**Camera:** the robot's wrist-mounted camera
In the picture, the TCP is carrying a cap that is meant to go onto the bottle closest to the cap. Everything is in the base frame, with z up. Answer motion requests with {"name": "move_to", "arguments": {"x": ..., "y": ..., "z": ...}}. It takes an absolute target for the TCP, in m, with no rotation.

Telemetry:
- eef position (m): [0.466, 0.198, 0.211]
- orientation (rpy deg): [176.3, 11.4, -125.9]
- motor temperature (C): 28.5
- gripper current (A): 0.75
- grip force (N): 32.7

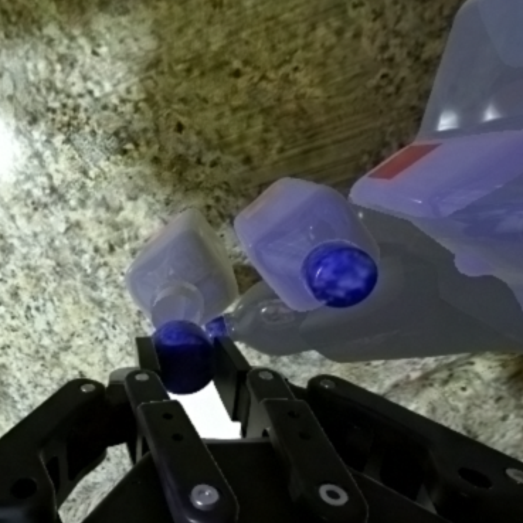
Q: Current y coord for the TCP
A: 0.198
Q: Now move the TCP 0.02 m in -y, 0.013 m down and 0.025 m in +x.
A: {"name": "move_to", "arguments": {"x": 0.491, "y": 0.178, "z": 0.198}}
